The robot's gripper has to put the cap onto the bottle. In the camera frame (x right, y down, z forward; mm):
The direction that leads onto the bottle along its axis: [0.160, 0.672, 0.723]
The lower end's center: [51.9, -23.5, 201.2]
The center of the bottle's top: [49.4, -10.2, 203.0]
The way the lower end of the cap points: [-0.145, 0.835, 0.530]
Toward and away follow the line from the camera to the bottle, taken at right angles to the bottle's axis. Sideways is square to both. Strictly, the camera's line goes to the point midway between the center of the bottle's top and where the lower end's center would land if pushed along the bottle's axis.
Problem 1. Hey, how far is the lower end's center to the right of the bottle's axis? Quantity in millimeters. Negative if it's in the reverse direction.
+2

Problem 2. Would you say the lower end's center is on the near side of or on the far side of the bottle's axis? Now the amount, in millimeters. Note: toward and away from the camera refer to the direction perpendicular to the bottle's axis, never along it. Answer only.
Far side, 9 mm

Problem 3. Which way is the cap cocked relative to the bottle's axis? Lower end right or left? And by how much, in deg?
Left, 14°

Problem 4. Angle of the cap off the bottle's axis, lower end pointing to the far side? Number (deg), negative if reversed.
-18
